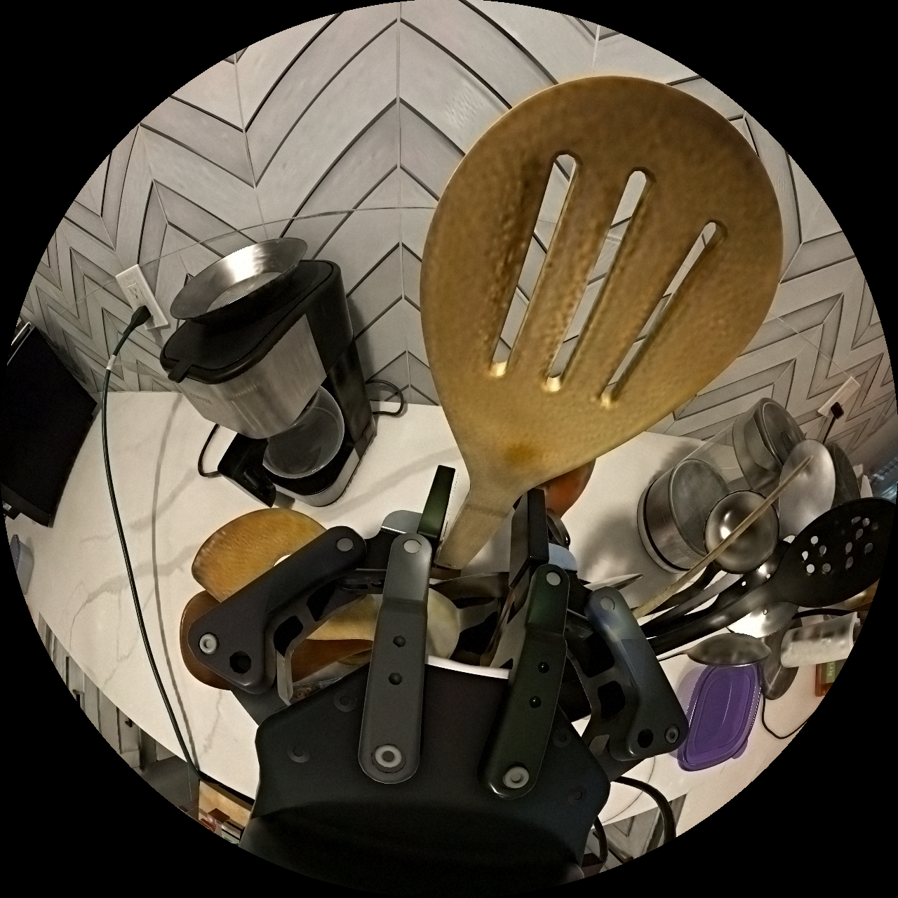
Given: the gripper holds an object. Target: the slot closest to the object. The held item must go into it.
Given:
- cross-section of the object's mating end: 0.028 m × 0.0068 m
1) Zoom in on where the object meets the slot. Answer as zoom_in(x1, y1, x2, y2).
zoom_in(390, 510, 490, 610)
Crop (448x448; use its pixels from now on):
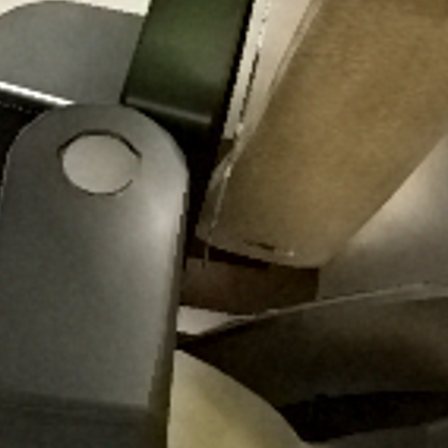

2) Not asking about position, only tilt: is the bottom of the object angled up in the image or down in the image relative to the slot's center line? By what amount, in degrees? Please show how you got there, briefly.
Bottom at (255, 244)
50 mm back along its center line: (282, 199)
If it were straight, that would be at (265, 196)
The difference has a component of 2.8 px down in the image
At about 5.63 px/mm, that's 2.8 / 5.63 = 0.5 mm
Its top leans asin(0.5 / 50) = 1° that way, so its bottom points up in the image
=> 1 degree up

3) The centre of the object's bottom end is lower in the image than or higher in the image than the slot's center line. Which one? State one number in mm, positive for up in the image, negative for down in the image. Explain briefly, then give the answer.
Bottom at (255, 244), slot at (203, 236)
Gap along the axis ≈ 28.3 mm
Pushed straight in, it lands at (250, 265)
Its miss has a component of 28.3 px down in the image
Scale that way ≈ 4.3 px/mm
Offset = 28.3 / 4.3 = 6.6 mm
=> -6.6

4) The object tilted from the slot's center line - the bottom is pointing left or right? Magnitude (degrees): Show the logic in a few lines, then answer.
Bottom at (255, 244)
50 mm back along its center line: (282, 199)
If it were straight, that would be at (265, 196)
The difference has a component of 17.3 px right
At about 5.85 px/mm, that's 17.3 / 5.85 = 3.0 mm
Its top leans asin(3.0 / 50) = 3° that way, so its bottom points left
=> 3 degrees left

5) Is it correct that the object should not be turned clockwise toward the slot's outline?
Yes

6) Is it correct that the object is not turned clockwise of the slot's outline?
No

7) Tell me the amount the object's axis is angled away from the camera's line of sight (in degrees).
11

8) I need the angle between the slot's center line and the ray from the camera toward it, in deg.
10
